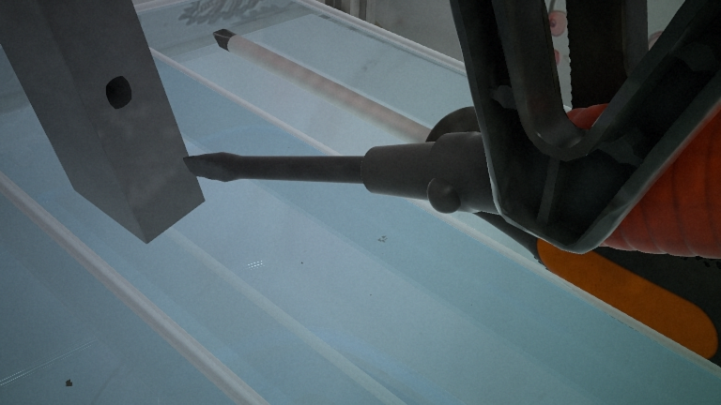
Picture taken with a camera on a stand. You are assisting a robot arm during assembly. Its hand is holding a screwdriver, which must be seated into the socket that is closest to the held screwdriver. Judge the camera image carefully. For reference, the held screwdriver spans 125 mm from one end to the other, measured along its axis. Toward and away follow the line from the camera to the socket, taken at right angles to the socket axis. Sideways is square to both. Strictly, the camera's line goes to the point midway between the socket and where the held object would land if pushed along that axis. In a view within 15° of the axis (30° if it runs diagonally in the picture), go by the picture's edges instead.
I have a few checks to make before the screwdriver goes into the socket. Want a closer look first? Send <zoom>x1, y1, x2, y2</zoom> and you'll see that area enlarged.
<zoom>60, 0, 360, 300</zoom>
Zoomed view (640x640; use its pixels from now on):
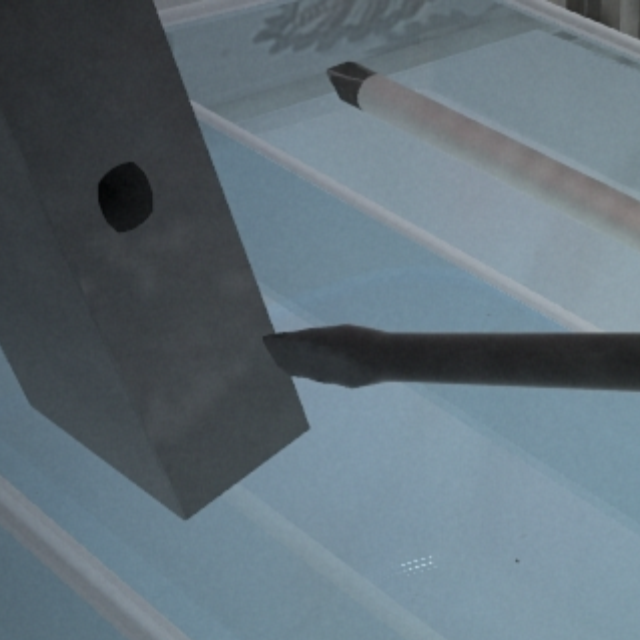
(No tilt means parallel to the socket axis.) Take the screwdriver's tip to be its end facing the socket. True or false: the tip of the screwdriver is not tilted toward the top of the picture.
True
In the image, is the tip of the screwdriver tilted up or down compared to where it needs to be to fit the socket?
down
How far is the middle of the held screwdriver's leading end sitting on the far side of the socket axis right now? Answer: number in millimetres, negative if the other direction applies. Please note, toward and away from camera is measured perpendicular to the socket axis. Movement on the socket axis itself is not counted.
+7.7
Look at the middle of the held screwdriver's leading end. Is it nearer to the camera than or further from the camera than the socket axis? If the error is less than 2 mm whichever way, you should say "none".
further
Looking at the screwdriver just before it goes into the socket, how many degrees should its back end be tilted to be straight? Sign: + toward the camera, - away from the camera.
-12°
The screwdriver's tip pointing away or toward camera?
away
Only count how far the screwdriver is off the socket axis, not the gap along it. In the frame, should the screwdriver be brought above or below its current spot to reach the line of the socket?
Above
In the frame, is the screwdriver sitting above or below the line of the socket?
Below
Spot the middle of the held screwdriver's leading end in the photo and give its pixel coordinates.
(273, 354)
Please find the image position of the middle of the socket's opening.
(125, 197)
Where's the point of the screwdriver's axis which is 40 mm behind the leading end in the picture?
(589, 361)
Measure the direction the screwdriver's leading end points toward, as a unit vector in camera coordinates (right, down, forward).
[-0.74, -0.04, 0.67]
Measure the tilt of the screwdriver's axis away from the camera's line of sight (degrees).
36°
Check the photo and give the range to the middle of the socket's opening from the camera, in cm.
18.4 cm
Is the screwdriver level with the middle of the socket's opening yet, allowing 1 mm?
no
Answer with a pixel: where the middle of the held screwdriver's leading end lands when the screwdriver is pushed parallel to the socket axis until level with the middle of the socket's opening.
(151, 277)
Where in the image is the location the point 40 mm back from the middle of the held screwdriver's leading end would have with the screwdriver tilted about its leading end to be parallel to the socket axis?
(579, 547)
